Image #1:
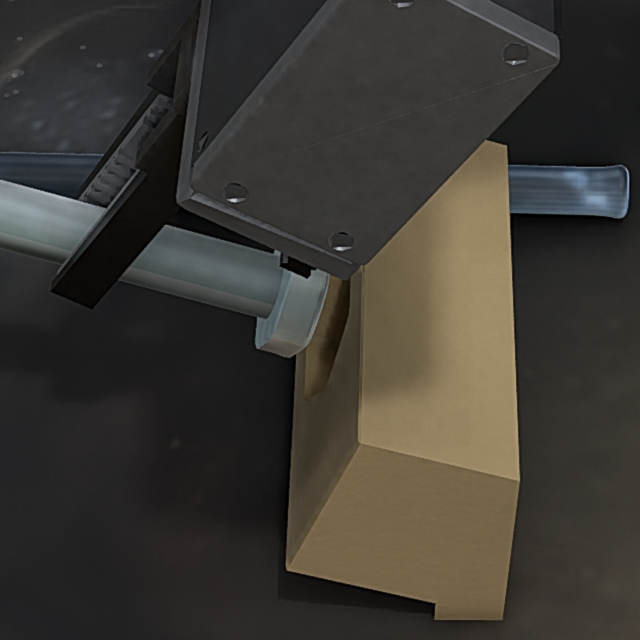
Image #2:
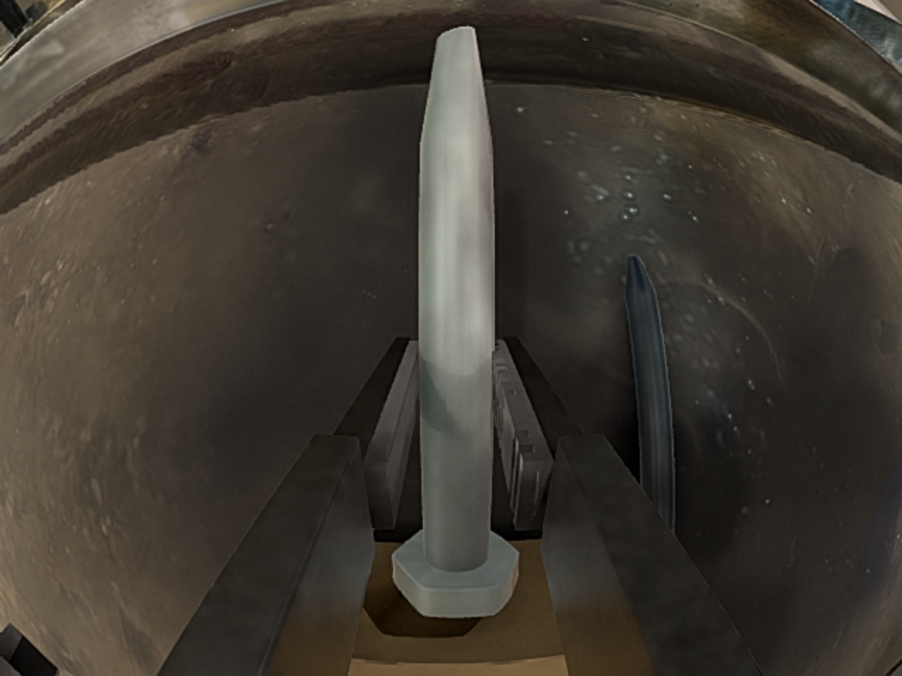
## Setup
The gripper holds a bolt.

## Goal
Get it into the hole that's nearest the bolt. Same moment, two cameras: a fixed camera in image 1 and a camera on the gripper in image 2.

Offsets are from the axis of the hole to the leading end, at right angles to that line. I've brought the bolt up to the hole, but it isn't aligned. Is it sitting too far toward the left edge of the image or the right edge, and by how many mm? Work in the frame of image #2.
The right edge, 9 mm

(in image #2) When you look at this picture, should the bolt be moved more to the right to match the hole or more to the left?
left

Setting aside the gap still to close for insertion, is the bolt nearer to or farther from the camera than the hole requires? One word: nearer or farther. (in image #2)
nearer

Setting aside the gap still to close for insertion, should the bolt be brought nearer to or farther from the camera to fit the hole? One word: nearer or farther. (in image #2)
farther

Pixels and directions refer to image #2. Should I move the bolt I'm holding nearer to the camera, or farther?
I should move it farther.
